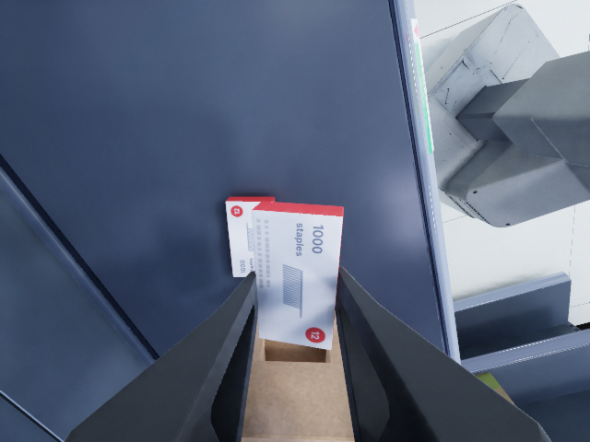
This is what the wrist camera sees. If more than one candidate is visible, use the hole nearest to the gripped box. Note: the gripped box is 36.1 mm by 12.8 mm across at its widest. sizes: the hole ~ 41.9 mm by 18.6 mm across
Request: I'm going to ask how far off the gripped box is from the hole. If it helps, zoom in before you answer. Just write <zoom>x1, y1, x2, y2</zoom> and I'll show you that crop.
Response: <zoom>130, 132, 440, 442</zoom>
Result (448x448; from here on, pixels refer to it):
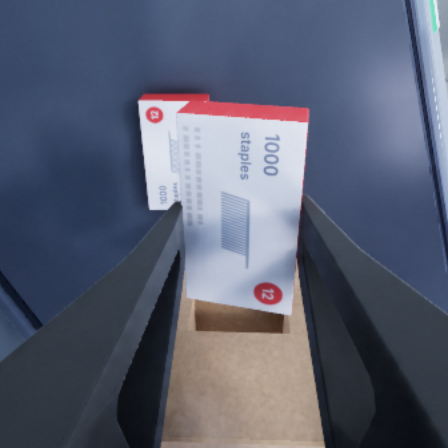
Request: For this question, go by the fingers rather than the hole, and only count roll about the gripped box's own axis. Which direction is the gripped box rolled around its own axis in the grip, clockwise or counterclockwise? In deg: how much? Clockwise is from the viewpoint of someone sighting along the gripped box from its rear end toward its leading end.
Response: 11° clockwise
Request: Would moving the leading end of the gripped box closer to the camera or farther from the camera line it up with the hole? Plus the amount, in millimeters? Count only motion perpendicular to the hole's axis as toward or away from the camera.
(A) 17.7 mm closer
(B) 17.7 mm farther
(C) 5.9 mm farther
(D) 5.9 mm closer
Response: B
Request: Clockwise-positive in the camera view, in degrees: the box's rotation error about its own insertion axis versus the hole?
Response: 10°
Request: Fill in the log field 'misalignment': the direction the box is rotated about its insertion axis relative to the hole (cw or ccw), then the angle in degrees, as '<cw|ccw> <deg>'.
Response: cw 10
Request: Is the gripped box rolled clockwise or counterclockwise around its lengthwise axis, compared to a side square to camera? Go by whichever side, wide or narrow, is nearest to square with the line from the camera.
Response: Clockwise
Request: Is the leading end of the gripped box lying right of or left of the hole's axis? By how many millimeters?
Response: 0.4 mm right
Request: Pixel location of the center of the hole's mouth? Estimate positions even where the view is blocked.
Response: (239, 312)
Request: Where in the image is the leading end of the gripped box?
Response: (240, 292)
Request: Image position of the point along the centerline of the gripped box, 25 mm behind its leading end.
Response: (241, 233)
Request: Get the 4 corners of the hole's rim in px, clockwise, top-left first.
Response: (193, 294), (285, 296), (290, 333), (187, 330)
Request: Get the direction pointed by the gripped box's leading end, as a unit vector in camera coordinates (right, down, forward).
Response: [-0.01, 0.93, 0.36]
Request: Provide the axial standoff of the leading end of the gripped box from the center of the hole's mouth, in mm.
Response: 30.2
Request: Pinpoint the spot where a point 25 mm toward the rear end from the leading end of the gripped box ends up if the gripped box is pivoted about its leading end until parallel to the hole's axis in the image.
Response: (242, 234)
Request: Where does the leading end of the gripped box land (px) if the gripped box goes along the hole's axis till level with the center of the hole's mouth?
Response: (239, 352)
